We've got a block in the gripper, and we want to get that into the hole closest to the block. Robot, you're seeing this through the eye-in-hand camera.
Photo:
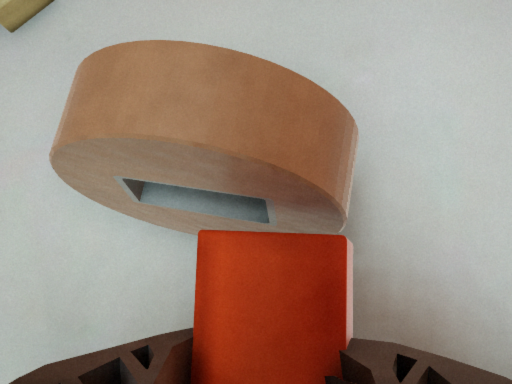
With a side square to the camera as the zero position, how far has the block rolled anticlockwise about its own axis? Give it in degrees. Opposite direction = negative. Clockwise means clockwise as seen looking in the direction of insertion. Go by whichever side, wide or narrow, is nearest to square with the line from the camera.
12

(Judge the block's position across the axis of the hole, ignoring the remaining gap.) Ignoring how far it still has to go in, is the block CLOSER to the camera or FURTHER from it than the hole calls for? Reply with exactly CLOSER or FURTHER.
CLOSER

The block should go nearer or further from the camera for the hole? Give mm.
Further, 9 mm.

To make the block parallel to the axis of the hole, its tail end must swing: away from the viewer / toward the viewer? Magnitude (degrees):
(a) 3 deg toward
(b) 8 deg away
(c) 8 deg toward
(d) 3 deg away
c

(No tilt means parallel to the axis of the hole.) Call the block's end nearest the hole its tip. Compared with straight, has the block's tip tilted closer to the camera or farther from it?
Closer to the camera.

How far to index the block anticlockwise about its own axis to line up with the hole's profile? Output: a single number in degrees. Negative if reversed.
-8

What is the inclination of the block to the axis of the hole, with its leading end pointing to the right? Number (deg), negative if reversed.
-9

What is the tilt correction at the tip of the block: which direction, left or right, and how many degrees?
Right, 9°

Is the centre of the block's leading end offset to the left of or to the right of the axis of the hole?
Right

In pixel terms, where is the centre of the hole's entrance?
[198, 201]

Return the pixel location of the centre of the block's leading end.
[277, 233]

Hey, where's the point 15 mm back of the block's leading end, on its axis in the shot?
[274, 310]

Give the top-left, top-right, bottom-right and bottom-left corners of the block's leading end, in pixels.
[196, 227], [346, 229], [353, 238], [219, 236]

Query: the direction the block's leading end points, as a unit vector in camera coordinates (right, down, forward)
[0.04, -0.98, 0.17]

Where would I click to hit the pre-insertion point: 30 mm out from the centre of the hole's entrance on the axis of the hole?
[165, 342]

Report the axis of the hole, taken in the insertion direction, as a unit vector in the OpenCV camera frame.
[0.19, -0.93, 0.32]

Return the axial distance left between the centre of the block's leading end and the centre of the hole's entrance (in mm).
6

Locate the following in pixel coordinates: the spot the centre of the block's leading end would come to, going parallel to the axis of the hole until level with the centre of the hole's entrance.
[282, 205]
